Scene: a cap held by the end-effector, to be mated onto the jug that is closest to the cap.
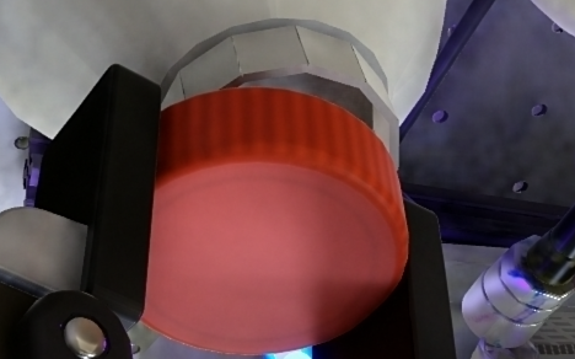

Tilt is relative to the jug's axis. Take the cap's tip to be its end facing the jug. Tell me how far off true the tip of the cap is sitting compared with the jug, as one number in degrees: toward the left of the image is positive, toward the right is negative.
-9°
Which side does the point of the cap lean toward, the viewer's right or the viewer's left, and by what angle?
The viewer's right, 9°
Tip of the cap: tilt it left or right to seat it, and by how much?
Left by 9°
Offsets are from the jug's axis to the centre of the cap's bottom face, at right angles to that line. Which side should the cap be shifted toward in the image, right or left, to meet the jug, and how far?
Right, 5.2 mm
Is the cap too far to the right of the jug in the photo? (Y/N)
N
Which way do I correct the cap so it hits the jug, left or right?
right
